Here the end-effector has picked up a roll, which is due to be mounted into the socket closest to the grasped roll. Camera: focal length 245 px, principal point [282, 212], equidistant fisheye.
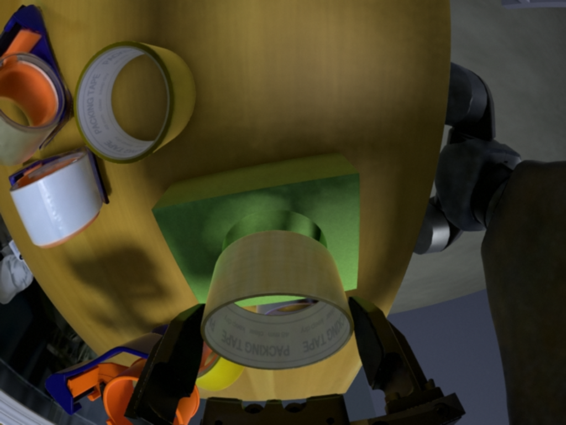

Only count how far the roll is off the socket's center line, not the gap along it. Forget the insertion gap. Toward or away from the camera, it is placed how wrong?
Too much toward the camera

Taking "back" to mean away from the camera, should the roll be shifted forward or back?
back

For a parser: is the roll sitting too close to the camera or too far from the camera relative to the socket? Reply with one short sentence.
It is too close to the camera.
